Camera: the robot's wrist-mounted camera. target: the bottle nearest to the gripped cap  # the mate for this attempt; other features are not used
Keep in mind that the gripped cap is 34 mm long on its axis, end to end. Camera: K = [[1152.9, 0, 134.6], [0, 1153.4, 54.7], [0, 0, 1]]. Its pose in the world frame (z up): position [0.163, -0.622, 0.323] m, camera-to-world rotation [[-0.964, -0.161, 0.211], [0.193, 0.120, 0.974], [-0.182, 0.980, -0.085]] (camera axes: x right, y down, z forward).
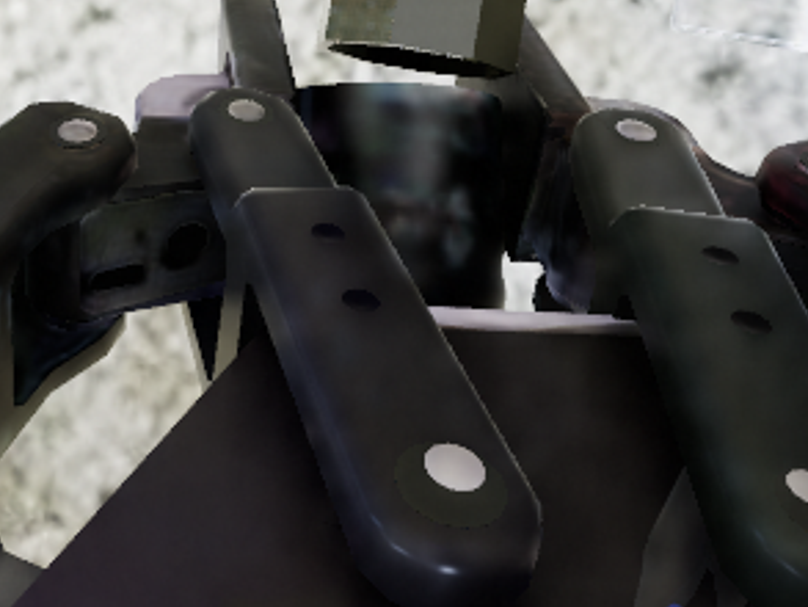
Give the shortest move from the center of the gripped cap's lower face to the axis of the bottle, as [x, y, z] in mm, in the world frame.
[-2.7, -8.2, 0.0]
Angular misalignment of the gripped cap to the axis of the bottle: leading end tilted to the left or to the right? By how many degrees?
left, 9 degrees
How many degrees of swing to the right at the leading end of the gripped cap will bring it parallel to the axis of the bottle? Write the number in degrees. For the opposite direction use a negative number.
+9
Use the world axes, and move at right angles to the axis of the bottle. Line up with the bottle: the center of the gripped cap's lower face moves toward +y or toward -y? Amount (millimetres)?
Can't tell exactly from this view: probably between 12.0 mm -y and 0.0 mm. A closer look or another angle would help.
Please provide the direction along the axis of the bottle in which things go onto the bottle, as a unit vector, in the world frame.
[0.00, 0.00, -1.00]
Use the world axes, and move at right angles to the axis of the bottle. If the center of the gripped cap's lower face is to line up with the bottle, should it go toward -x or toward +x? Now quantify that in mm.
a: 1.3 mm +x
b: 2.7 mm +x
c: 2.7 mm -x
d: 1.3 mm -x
c
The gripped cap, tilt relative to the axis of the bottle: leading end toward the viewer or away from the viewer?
away
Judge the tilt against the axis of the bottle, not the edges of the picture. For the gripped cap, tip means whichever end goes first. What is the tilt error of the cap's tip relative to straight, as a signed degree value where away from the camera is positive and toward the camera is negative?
+5°
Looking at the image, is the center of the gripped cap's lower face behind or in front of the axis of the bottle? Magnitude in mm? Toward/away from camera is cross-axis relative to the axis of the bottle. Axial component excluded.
Can't tell exactly from this view: probably between 3.0 mm behind and 15.0 mm behind. I'd look again from closer, or from another side.
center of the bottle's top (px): (411, 60)
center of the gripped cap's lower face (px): (382, 102)
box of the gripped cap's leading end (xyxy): [268, 81, 500, 120]
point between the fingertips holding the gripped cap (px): (363, 48)
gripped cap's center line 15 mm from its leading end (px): (383, 213)
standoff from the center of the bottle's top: 5.4 mm
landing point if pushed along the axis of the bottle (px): (389, 64)
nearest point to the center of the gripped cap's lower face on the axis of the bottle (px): (405, 101)
